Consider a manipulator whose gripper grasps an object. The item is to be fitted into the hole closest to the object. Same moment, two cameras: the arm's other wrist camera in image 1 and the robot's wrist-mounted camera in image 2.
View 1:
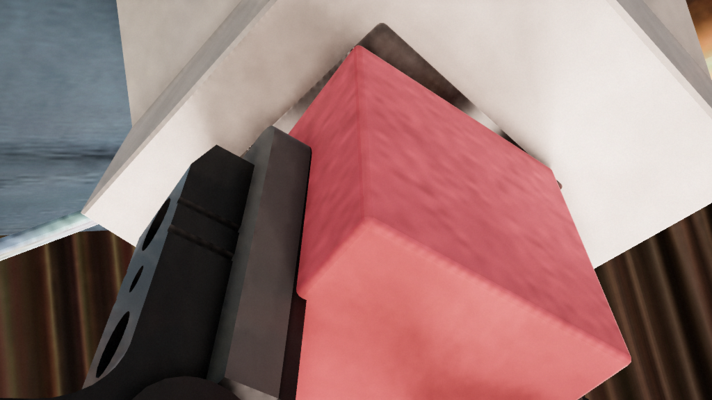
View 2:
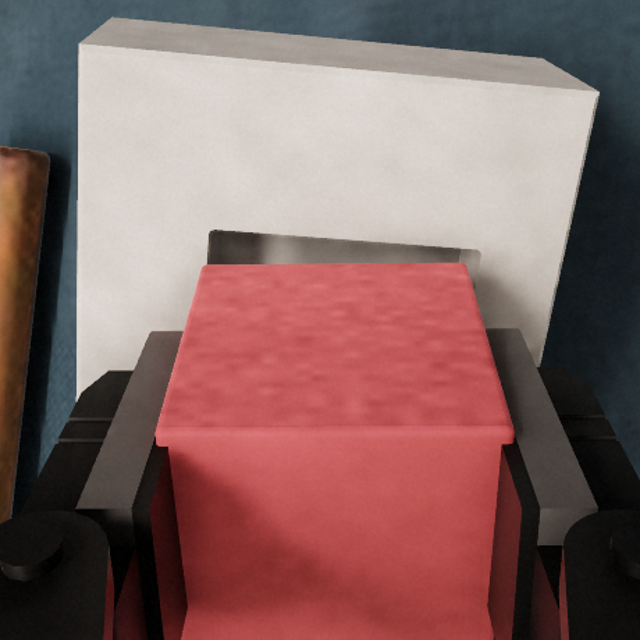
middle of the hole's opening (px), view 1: (385, 183)
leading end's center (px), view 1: (384, 193)
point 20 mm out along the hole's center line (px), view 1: (377, 279)
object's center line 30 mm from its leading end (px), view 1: (399, 353)
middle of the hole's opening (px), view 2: (332, 361)
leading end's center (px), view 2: (334, 372)
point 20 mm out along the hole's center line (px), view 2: (343, 440)
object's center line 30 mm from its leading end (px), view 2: (335, 528)
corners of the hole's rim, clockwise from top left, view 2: (208, 229), (482, 250), (440, 477), (194, 463)
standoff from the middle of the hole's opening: 2.7 mm
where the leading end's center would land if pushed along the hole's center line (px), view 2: (333, 362)
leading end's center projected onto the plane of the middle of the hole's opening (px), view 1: (385, 182)
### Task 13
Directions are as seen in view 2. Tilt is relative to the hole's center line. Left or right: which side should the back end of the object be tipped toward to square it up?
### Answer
Right
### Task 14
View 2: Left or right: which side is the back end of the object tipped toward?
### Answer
Left
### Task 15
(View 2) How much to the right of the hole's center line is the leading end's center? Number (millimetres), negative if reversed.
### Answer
0.1
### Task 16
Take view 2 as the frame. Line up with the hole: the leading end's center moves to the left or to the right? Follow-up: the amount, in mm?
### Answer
left, 0.1 mm
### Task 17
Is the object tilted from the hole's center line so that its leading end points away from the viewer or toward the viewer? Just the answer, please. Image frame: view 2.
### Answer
toward
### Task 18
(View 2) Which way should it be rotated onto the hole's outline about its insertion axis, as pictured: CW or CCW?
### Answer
CW
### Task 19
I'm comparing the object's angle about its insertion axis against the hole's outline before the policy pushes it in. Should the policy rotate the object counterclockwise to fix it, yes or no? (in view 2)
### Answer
No.
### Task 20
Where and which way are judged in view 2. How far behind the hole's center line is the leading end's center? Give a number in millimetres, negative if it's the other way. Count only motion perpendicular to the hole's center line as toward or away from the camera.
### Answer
0.3
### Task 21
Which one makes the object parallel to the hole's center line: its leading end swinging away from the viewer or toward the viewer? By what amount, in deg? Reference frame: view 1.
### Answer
toward, 2 degrees
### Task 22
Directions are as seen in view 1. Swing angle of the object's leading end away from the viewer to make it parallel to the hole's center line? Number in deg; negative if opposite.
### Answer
-2
